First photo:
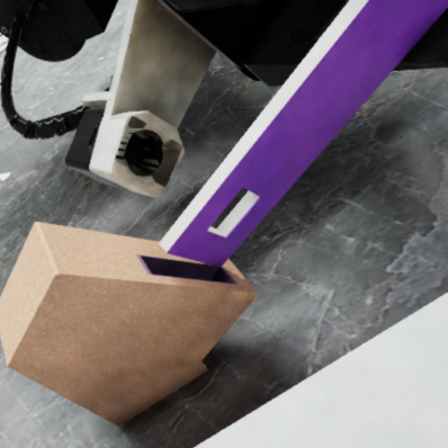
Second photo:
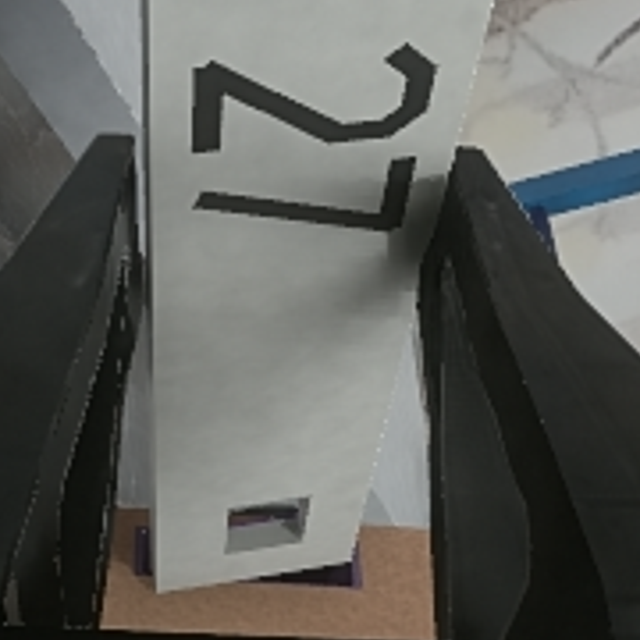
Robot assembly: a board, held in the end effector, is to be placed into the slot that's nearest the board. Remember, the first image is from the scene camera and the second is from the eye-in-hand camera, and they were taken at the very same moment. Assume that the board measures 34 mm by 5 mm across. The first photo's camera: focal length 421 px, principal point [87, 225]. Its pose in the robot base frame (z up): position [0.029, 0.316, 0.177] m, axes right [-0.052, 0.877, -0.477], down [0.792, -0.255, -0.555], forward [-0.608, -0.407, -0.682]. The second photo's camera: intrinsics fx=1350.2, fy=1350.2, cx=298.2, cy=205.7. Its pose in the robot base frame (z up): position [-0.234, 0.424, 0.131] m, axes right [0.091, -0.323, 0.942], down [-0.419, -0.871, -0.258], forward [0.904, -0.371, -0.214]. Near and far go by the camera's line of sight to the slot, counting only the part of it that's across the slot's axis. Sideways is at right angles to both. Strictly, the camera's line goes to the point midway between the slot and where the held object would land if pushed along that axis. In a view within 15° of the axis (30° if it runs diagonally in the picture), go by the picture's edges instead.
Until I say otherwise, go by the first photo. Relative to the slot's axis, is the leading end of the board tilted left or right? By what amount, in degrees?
Left, 4 degrees
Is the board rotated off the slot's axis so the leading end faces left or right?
Left
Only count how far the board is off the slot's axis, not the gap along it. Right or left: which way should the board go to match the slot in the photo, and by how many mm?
Right, 2.0 mm
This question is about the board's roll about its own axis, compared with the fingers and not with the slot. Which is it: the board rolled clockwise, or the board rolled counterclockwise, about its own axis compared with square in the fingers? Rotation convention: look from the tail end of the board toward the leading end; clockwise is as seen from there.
Counterclockwise
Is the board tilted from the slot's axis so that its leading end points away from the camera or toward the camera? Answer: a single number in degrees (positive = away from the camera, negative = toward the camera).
-10
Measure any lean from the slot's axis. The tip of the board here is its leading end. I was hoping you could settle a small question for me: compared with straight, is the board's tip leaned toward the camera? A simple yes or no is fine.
Yes
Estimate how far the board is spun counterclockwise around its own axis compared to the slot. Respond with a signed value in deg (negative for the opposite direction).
9
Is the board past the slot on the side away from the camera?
Yes
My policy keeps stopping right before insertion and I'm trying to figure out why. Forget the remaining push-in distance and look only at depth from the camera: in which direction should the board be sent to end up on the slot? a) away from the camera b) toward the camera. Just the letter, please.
b
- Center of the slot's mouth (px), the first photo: [189, 270]
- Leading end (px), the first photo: [191, 256]
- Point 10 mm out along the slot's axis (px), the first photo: [205, 247]
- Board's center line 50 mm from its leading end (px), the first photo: [296, 131]
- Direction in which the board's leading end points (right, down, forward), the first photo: [-0.54, 0.77, 0.33]
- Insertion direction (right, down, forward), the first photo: [-0.42, 0.78, 0.47]
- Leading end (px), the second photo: [251, 564]
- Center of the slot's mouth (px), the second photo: [249, 557]
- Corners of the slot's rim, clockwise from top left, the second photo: [143, 528], [350, 542], [354, 587], [142, 574]
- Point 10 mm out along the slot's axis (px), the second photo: [262, 530]
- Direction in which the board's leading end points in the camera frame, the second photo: [-0.08, 0.62, 0.78]
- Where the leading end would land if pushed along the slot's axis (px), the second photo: [247, 573]
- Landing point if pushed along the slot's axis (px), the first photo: [186, 264]
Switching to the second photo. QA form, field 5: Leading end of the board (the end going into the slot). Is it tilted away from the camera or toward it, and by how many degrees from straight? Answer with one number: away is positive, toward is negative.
7°
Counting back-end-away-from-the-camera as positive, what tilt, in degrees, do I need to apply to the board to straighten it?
7 degrees
